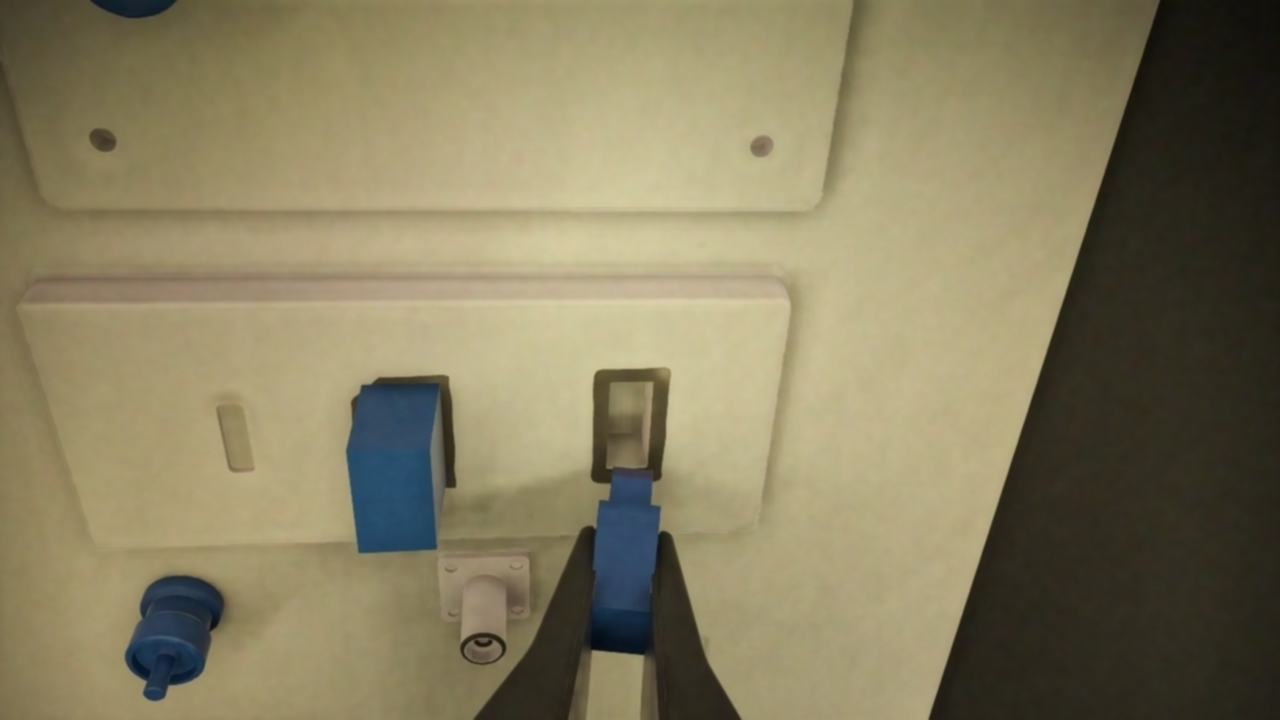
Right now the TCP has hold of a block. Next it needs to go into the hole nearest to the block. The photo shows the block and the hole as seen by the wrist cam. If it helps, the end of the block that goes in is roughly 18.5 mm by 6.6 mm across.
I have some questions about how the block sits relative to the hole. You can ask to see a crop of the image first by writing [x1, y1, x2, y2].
[420, 310, 830, 720]
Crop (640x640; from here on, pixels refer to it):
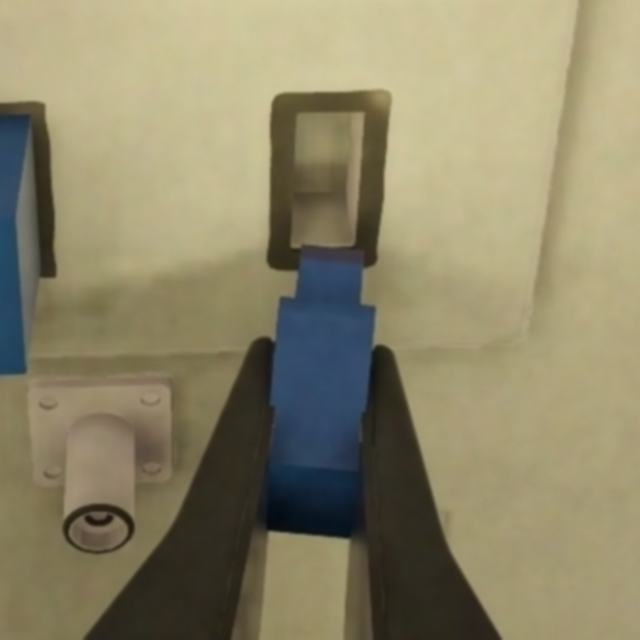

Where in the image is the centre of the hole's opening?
(327, 184)

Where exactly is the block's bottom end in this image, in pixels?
(326, 311)

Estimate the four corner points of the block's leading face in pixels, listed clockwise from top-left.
(301, 243), (364, 250), (349, 375), (290, 369)

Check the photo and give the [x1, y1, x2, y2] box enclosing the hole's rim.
[289, 111, 366, 254]

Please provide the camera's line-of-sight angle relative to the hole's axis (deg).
38.8 degrees

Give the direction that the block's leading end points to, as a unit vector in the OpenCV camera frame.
[0.06, -0.58, 0.81]

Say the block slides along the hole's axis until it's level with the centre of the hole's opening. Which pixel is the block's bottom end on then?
(318, 253)

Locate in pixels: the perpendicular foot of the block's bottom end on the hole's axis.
(335, 241)

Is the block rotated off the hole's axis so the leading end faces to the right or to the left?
Right

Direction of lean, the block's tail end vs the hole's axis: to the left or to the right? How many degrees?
Left, 8.9 degrees

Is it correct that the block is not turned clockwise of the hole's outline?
No

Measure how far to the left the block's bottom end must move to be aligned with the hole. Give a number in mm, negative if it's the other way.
-1.9

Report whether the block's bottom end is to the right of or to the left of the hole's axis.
Left

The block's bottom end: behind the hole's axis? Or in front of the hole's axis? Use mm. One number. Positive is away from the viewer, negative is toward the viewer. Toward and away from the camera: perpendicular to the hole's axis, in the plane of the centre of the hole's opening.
9.6

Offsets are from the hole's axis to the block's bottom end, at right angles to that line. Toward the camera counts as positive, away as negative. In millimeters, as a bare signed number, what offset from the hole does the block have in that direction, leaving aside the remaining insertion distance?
-9.6
